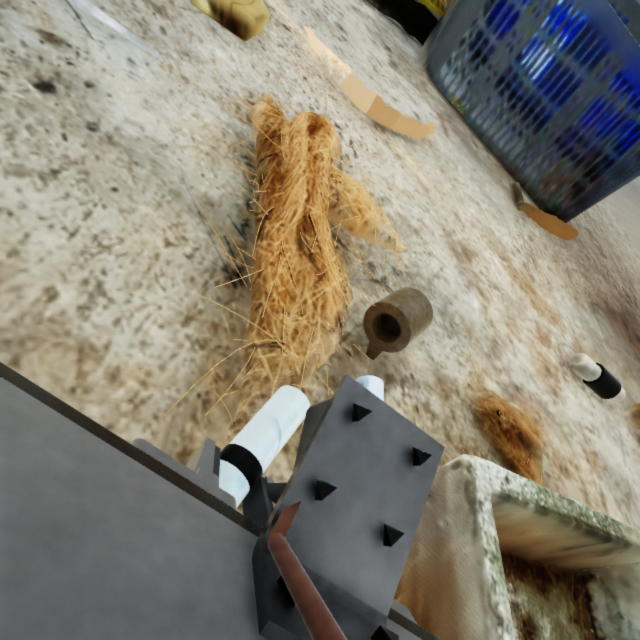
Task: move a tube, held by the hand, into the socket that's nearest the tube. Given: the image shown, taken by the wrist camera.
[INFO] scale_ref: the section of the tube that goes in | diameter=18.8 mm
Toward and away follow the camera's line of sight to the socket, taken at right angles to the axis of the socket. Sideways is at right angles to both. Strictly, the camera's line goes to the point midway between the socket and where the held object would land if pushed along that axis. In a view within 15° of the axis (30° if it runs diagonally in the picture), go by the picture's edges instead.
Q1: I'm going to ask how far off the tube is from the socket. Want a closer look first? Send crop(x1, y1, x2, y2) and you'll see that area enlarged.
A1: crop(170, 230, 510, 570)
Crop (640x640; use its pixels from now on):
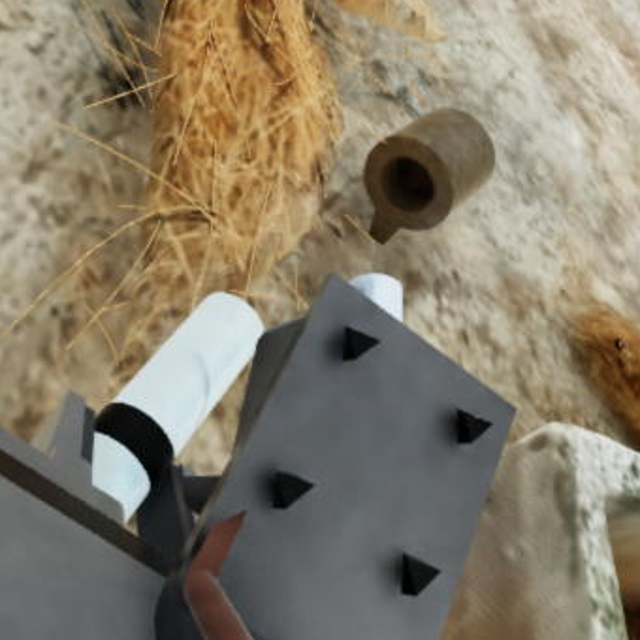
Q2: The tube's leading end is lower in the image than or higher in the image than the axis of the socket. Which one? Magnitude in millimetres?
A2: Lower, 2.0 mm
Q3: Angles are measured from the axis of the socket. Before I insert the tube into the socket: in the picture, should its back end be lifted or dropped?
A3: Lifted
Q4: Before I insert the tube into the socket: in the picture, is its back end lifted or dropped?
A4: Dropped
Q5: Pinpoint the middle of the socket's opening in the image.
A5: (406, 184)
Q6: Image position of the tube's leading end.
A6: (233, 321)
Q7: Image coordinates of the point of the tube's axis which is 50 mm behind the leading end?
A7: (116, 462)
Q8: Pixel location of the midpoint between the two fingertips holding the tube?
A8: (115, 458)
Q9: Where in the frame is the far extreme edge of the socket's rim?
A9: (387, 198)
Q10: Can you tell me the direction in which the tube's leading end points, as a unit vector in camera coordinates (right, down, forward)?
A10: [0.46, -0.47, 0.76]
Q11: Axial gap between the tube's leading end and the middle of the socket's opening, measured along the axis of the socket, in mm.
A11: 100.1 mm
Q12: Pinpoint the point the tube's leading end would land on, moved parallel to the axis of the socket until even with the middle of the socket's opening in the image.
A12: (409, 189)
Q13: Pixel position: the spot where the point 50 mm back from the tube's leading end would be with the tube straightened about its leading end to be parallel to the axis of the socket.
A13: (87, 429)
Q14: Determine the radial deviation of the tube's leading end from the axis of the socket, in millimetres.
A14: 2.0 mm
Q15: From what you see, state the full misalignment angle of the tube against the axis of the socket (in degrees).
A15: 10.7°
